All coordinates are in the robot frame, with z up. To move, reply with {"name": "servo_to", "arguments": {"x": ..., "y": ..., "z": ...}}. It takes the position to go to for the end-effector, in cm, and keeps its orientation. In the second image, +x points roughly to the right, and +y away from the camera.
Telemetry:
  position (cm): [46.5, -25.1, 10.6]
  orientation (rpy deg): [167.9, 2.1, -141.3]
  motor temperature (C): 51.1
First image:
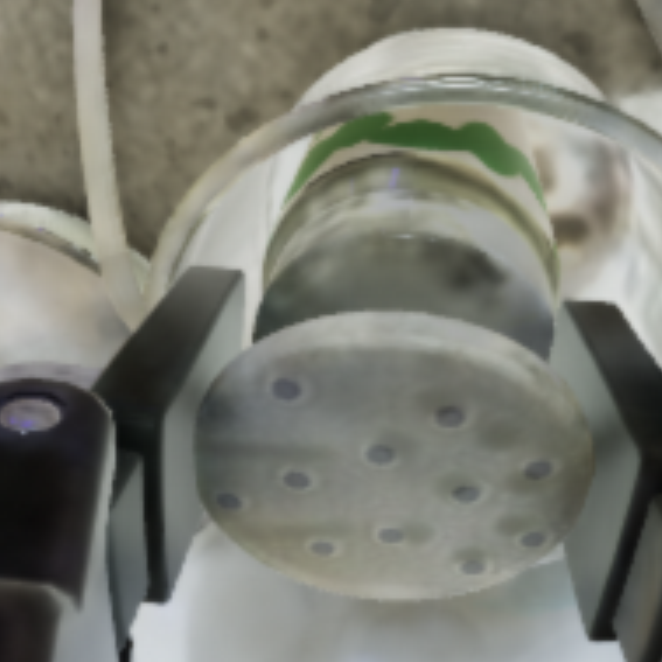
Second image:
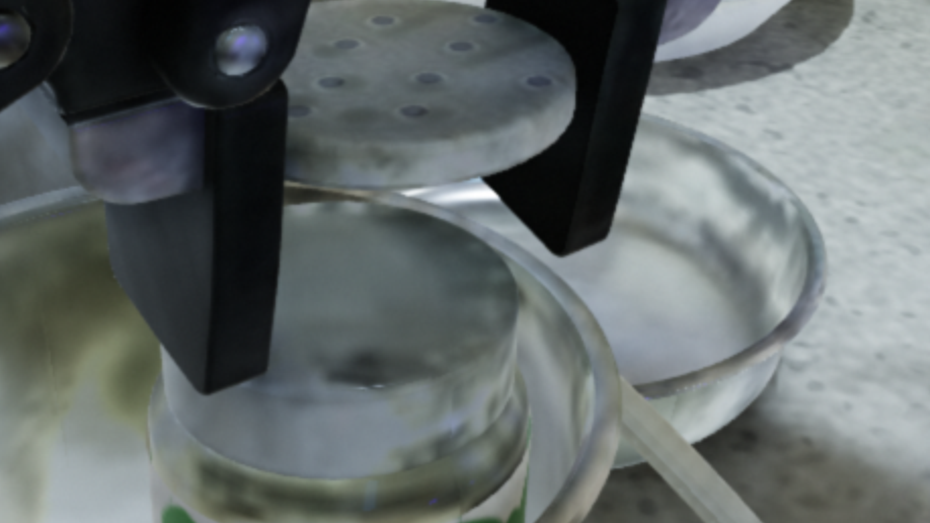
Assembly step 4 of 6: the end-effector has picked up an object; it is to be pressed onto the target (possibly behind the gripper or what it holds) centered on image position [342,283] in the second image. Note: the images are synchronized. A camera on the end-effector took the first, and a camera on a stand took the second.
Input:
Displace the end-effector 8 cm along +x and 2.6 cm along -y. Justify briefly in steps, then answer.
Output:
Now at [46.5, -25.1, 10.6]
Move by [8.0, -2.6, 0.0]
x: 46.5 + 8.0 = 54.5
y: -25.1 - 2.6 = -27.7
z: 10.6 + 0.0 = 10.6
So: {"name": "servo_to", "arguments": {"x": 54.5, "y": -27.7, "z": 10.6}}
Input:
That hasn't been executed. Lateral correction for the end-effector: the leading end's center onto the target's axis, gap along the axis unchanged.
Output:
{"name": "servo_to", "arguments": {"x": 46.0, "y": -24.5, "z": 10.6}}
